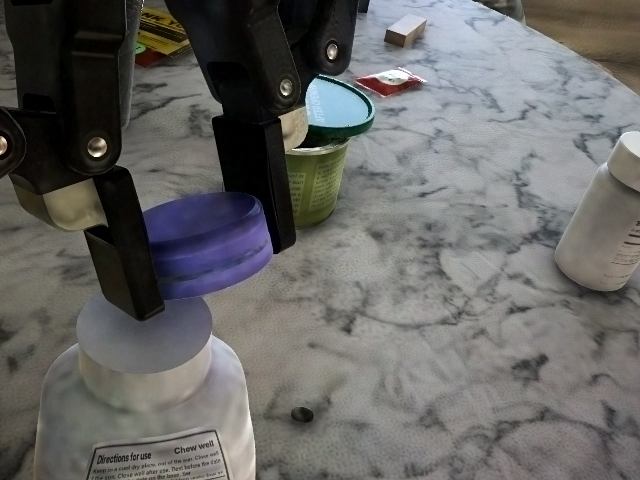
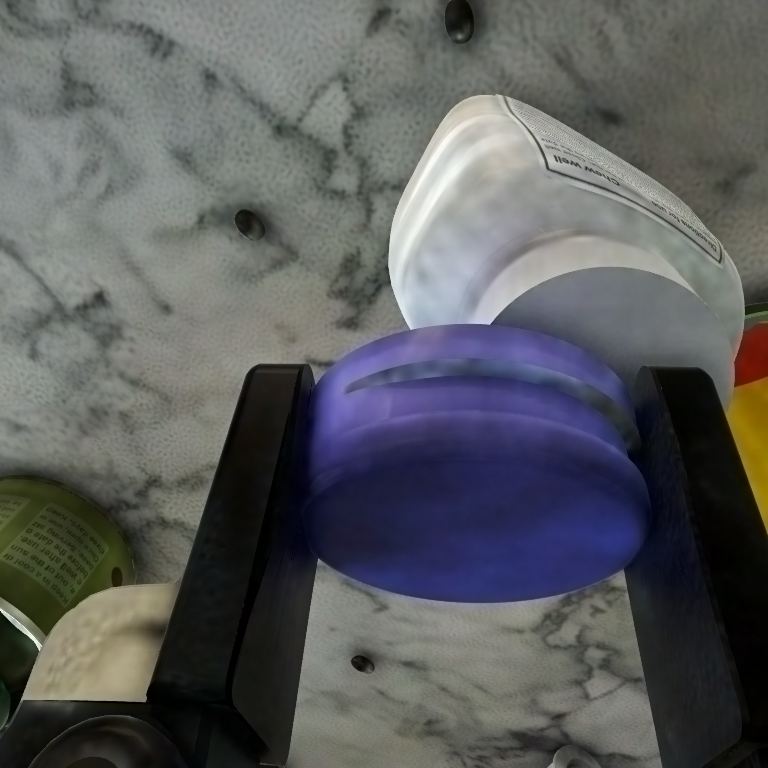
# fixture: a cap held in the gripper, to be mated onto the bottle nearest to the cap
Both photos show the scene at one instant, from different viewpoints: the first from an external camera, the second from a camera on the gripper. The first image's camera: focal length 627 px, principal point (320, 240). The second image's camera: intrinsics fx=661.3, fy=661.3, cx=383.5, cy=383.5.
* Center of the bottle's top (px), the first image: (146, 321)
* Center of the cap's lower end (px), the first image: (202, 266)
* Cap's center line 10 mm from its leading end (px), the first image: (192, 232)
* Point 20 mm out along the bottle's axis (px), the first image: (145, 266)
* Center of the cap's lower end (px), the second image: (466, 430)
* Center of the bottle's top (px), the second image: (596, 393)
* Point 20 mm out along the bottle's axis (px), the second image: (625, 477)
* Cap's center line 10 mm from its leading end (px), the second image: (467, 504)
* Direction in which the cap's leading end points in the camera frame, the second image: [0.07, -0.80, 0.60]
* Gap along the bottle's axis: 12 mm
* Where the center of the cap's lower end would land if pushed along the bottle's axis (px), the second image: (468, 387)
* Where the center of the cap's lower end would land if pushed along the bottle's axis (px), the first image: (200, 296)

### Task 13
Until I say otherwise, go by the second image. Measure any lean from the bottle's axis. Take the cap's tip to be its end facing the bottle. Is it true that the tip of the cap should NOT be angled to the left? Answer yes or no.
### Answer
no

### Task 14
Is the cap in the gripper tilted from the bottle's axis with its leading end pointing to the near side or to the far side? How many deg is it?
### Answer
26° to the near side

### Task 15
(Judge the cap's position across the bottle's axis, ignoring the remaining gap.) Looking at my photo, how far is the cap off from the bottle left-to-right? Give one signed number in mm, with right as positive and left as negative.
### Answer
-17 mm

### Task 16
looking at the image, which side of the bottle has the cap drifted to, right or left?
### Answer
left

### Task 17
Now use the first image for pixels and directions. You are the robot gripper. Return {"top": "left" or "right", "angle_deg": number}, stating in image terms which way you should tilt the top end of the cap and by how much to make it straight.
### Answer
{"top": "right", "angle_deg": 16}

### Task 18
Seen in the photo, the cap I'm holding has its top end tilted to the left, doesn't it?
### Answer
Yes

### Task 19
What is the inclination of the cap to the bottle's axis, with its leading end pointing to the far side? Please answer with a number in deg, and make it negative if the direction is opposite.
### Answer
-21
